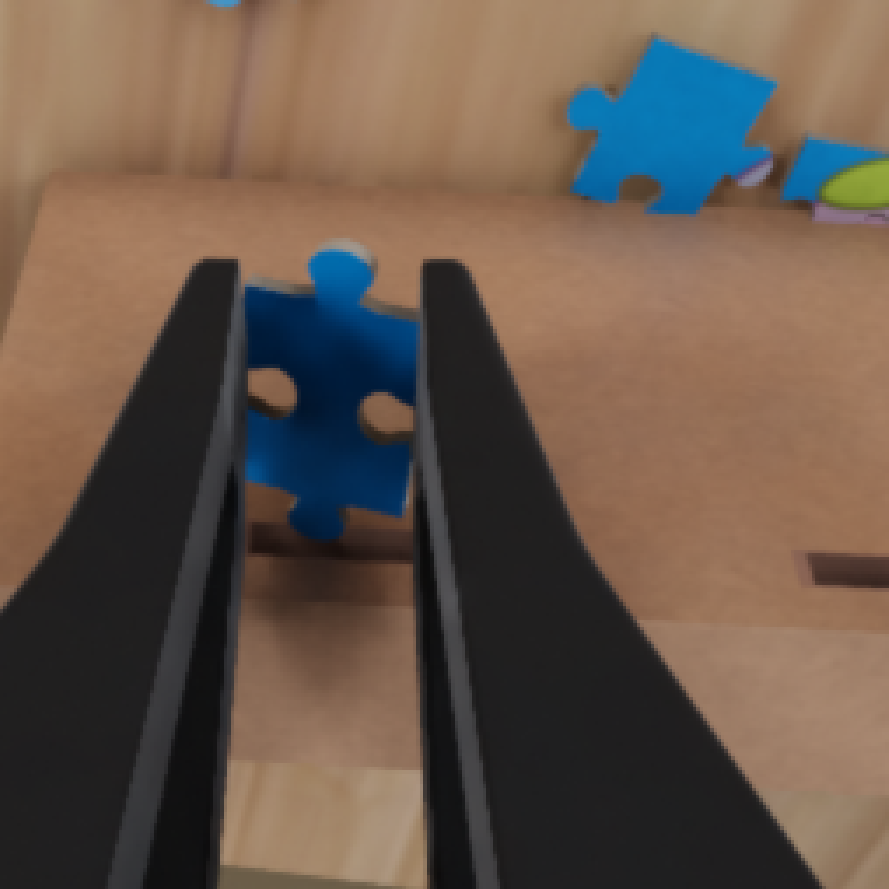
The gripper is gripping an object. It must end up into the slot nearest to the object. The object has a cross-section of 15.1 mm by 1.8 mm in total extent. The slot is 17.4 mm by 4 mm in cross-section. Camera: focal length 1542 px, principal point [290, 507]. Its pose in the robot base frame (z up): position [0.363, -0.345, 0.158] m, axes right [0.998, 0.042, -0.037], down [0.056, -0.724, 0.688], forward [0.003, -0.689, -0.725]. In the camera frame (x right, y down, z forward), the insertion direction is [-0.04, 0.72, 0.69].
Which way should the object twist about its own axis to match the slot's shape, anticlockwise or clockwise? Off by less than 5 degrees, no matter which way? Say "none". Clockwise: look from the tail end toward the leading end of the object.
anticlockwise
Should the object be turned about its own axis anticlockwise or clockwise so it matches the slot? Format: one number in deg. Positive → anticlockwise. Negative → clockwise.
14.5
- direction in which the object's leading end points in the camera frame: [-0.06, 0.74, 0.67]
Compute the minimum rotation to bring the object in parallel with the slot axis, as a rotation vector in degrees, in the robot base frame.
[2, 0, 1]
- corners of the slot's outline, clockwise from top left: [250, 521], [441, 532], [443, 564], [248, 553]
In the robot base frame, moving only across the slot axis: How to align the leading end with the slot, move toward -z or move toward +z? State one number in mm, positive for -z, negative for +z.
0.1
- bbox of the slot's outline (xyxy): [248, 521, 443, 564]
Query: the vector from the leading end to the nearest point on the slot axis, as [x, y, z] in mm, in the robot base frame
[2.7, 0.0, -0.1]
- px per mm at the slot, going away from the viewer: 7.8
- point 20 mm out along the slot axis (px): [362, 367]
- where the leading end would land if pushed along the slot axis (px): [316, 541]
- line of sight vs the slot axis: 45.3 degrees
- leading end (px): [316, 533]
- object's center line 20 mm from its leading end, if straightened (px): [330, 355]
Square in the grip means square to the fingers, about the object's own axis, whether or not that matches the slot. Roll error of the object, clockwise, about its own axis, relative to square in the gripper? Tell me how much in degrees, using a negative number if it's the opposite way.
14.0
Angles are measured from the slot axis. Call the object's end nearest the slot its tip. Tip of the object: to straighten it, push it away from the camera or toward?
Away
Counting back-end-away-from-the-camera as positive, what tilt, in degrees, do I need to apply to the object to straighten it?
-1.8 degrees
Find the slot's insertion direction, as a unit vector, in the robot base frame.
[0.00, -1.00, 0.00]
